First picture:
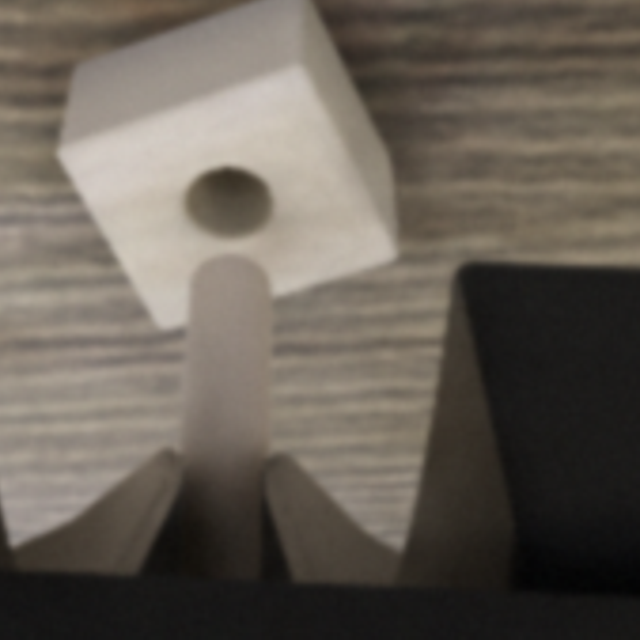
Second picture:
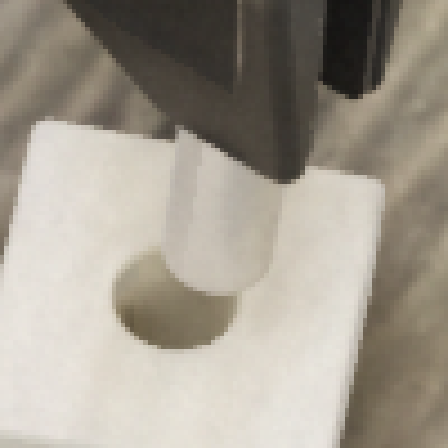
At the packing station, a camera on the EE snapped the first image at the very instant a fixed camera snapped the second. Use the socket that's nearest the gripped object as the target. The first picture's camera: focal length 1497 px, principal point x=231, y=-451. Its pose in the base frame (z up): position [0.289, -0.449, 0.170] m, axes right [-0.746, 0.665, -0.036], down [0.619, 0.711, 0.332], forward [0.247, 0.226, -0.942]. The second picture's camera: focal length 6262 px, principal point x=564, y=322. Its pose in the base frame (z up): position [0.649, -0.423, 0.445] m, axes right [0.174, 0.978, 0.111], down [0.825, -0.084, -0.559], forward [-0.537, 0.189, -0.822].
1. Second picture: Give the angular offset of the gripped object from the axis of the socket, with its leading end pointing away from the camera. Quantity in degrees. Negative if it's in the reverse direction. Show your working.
Leading end at x=217, y=251
10 mm back along its center line: x=227, y=178
If it were straight, that would be at x=225, y=177
The difference has a component of 1.1 px closer to the camera
At about 10.63 px/mm, that's 1.1 / 10.63 = 0.1 mm
Its rear end leans asin(0.1 / 10) = 1° that way, so its leading end points farther from the camera
Final answer: 1

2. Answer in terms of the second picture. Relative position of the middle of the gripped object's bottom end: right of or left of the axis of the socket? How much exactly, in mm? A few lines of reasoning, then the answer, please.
Leading end at x=217, y=251, socket at x=175, y=294
Gap along the axis ≈ 8.0 mm
Pushed straight in, it lands at x=210, y=309
Its miss has a component of 36.3 px right
Scale that way ≈ 12.69 px/mm
Offset = 36.3 / 12.69 = 2.9 mm
Final answer: 2.9 mm right
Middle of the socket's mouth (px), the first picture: x=229, y=205
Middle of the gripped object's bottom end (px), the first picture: x=230, y=283
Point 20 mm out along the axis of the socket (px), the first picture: x=221, y=355
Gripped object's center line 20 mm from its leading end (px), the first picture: x=222, y=453
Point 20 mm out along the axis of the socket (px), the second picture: x=191, y=147
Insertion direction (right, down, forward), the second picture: [-0.11, 0.56, 0.82]
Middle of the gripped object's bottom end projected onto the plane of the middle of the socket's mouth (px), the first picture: x=233, y=226

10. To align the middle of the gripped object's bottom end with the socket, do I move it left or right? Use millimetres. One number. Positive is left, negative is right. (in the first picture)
0.6
